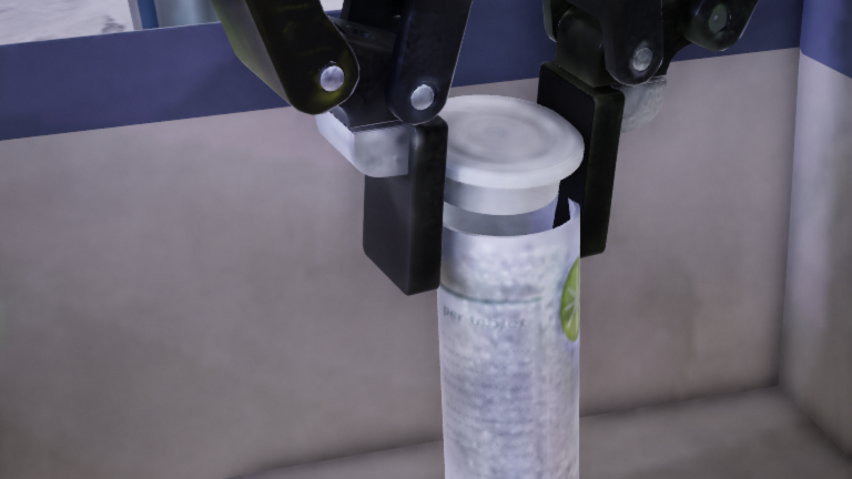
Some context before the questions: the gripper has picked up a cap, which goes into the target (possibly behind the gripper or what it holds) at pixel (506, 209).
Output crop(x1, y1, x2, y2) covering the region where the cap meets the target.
crop(370, 0, 680, 310)
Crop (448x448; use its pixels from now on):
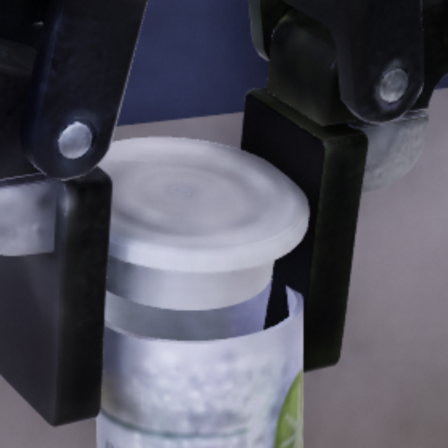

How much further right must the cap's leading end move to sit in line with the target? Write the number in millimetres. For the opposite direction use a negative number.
3

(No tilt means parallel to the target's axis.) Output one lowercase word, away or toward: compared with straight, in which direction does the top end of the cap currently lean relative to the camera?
toward

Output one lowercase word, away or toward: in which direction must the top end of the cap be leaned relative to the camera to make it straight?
away

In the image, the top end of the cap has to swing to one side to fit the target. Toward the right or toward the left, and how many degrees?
Toward the left, 7°

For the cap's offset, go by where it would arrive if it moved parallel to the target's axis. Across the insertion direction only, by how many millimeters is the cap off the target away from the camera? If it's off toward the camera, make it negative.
+1 mm

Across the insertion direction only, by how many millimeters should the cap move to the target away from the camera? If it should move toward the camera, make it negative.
-1 mm
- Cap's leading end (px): (174, 260)
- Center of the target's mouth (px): (196, 302)
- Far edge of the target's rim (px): (195, 266)
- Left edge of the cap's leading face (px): (77, 252)
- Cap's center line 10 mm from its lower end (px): (181, 196)
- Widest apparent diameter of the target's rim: 198 px
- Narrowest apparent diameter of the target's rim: 74 px
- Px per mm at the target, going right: 7.1
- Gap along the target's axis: 6 mm
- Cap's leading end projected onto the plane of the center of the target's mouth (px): (175, 300)
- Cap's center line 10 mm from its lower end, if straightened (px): (173, 192)
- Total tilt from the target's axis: 11 deg
